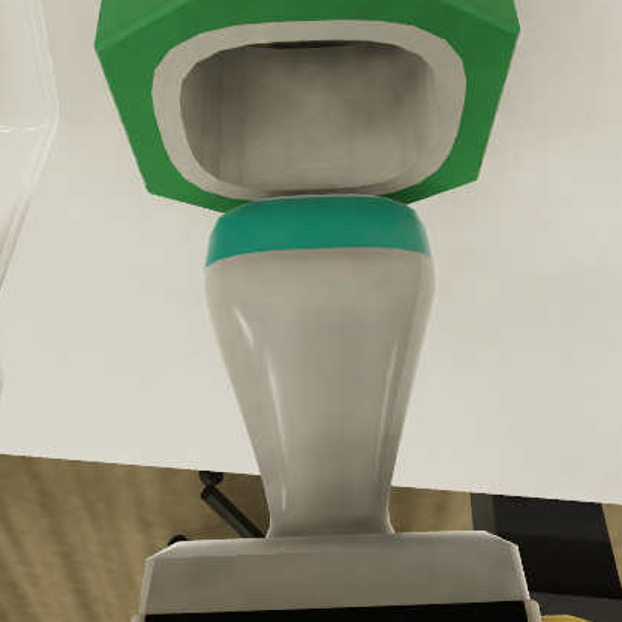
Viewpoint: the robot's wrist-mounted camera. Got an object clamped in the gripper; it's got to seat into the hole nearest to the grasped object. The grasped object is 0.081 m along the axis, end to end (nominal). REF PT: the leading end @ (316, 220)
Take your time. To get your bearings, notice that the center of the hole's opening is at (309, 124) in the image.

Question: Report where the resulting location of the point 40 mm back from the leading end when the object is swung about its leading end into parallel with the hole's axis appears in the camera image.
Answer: (330, 561)

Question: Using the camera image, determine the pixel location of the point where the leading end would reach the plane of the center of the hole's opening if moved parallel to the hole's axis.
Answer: (315, 188)

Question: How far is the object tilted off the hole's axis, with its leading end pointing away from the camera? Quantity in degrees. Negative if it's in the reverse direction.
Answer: -8

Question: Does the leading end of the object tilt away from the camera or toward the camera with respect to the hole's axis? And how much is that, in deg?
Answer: toward, 8°

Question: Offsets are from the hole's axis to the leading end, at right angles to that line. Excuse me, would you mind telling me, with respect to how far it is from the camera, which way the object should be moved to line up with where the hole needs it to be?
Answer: Nearer the camera

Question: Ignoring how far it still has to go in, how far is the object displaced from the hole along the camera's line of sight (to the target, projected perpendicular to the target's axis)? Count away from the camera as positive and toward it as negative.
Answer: +12 mm

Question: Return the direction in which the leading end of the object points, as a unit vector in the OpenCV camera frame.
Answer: [-0.03, -0.93, 0.38]

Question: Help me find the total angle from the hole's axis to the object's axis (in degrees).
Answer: 8°
